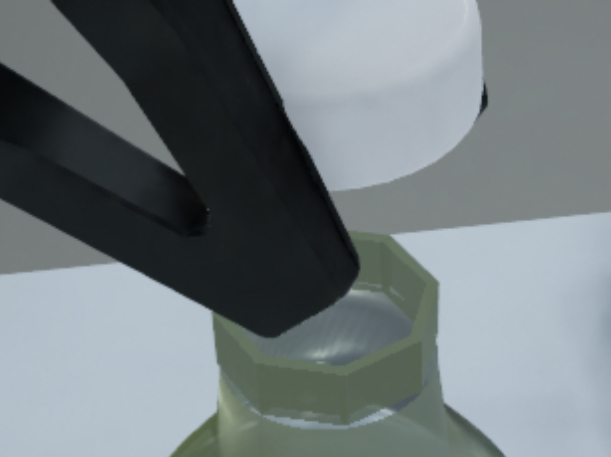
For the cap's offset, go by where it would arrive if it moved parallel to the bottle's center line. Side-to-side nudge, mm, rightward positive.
-2 mm
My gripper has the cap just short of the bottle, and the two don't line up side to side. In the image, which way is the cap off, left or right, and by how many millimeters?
Right, 2 mm
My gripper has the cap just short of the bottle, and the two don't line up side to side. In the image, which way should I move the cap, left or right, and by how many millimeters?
Left, 2 mm
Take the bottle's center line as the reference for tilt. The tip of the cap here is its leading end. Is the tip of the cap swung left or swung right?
It's swung right.
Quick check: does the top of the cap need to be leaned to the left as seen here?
No.
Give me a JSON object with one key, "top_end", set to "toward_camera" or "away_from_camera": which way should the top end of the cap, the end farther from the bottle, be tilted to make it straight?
{"top_end": "toward_camera"}
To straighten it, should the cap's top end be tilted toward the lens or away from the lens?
Toward the lens, 2 degrees.
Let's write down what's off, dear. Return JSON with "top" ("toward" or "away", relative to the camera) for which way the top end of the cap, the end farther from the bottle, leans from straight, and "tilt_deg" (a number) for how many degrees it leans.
{"top": "away", "tilt_deg": 2}
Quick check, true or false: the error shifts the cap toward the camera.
False
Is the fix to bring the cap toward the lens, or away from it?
Toward the lens, 7 mm.
